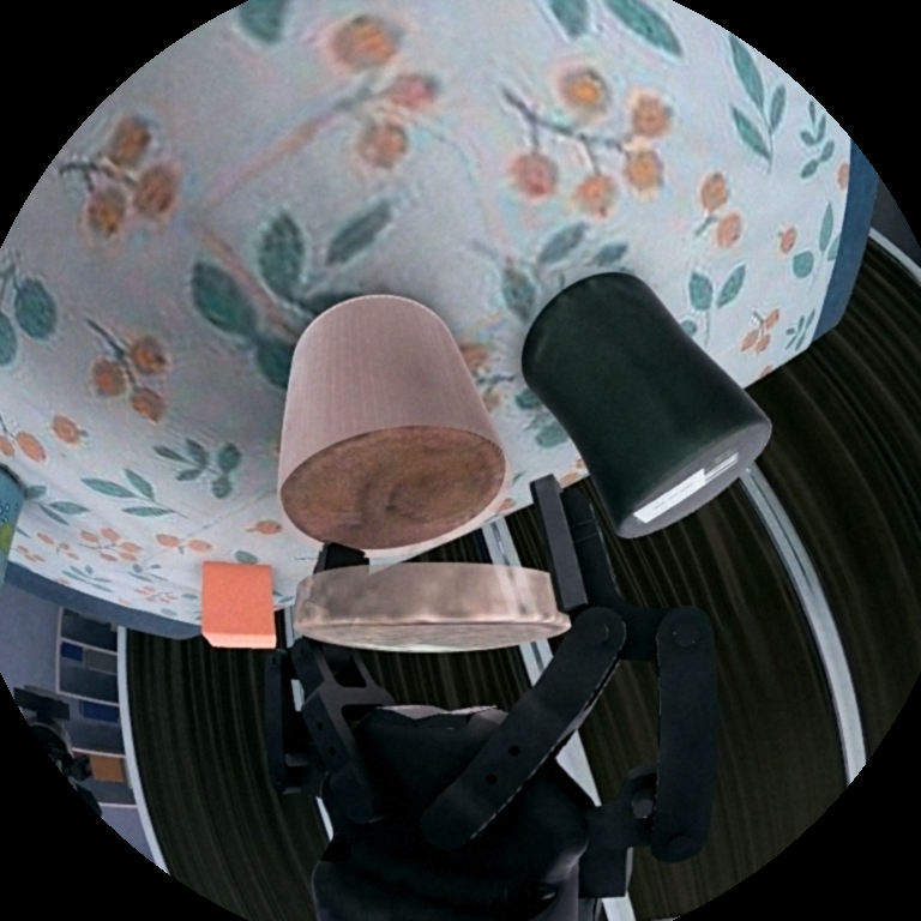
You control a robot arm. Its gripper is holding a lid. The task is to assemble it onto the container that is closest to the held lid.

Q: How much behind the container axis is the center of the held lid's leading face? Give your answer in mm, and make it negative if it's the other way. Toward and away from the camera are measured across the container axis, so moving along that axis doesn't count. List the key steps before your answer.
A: Leading end at (432, 604), container at (397, 502)
Gap along the axis ≈ 33.4 mm
Pushed straight on, it lands at (410, 512)
Its miss has a component of 11.5 px away from the viewer
Scale that way ≈ 1.46 px/mm
Offset = 11.5 / 1.46 = 7.9 mm
=> 7.9
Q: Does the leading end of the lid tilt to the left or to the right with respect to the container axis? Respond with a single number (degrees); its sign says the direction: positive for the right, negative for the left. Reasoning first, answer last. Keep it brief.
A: Leading end at (432, 604)
10 mm back along its center line: (432, 636)
If it were straight, that would be at (439, 635)
The difference has a component of 7.2 px to the left
At about 3.36 px/mm, that's 7.2 / 3.36 = 2.1 mm
Its back end leans asin(2.1 / 10) = 12° that way, so its leading end points to the right
=> 12
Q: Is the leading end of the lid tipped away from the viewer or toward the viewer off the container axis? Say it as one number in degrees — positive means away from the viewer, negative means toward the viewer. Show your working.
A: If it were straight, the lid would be seen about 77° from end-on
It's seen about 78° from end-on
Its back end leans 78 - 77 = 1° away from the viewer, so its leading end points toward the viewer
=> -1
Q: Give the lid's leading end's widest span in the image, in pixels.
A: 269
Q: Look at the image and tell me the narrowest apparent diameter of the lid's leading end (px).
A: 62
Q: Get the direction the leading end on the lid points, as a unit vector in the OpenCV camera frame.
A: [-0.04, -0.81, 0.58]
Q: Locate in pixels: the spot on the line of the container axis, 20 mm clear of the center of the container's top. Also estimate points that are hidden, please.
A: (408, 559)
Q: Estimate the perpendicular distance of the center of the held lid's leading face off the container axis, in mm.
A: 8.7
